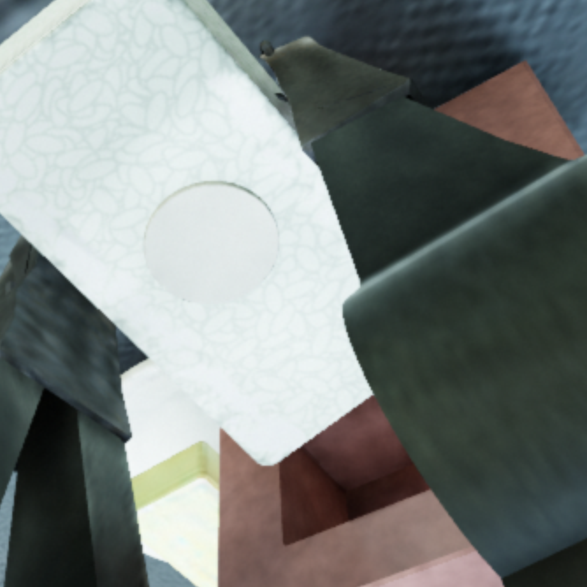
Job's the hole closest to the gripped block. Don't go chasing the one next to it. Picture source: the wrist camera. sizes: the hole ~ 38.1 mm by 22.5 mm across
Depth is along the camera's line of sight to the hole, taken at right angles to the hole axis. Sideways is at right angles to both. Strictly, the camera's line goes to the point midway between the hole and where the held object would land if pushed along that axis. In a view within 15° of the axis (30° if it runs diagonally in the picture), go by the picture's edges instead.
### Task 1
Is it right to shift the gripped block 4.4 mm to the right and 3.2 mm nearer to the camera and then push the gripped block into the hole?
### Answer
Not yet. That move goes the wrong way. Tilt the gripped block's rear end 6 degrees nearer to the camera, pivoting on its leading end. Twist it 11 degrees clockwise, as seen from its rear end. Move the gripped block 4.4 mm to the left and 3.2 mm nearer to the camera. Then guide it straight in.

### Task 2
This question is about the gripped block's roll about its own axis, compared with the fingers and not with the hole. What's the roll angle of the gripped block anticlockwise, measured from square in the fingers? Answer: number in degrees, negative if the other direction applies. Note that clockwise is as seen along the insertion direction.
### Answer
7

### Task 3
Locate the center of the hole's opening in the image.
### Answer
x=380, y=437

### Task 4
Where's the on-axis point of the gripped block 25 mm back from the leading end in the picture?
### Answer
x=247, y=253

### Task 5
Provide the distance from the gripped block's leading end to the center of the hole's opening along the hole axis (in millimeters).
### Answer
13.4

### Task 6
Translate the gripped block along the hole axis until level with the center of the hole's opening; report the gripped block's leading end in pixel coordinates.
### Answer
x=389, y=406

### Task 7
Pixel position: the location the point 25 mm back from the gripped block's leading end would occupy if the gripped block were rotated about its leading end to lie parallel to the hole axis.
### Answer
x=258, y=255
